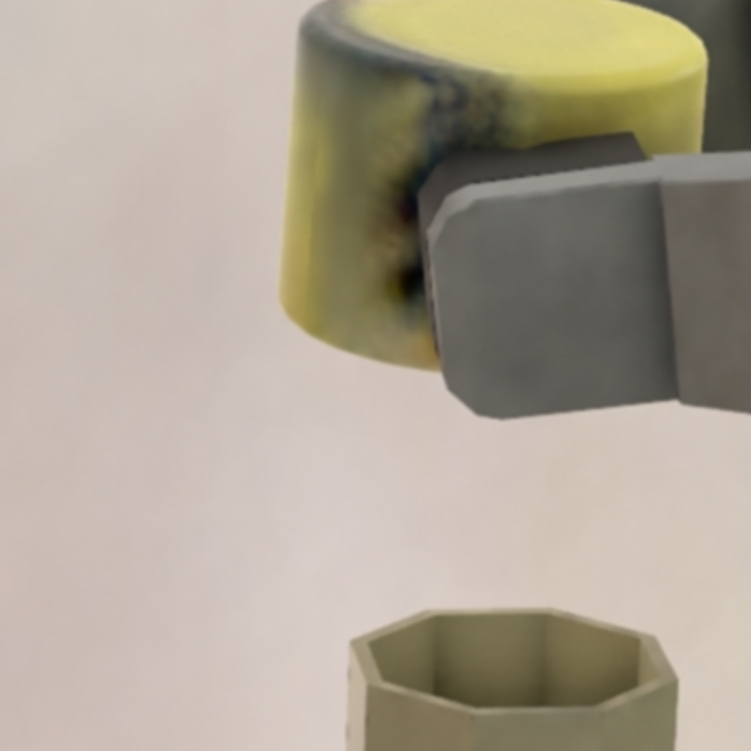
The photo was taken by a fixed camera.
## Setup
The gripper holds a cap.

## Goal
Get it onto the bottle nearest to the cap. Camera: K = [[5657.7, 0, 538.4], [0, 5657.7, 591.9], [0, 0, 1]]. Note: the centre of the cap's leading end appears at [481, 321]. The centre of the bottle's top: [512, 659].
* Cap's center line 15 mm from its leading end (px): [494, 145]
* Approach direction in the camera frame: [-0.04, 0.95, 0.32]
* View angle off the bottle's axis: 70.5 degrees
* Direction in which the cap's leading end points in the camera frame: [-0.07, 0.94, 0.33]
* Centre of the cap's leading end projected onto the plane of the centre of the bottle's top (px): [468, 660]
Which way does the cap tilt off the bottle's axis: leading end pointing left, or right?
Left
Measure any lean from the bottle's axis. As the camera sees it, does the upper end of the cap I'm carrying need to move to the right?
No
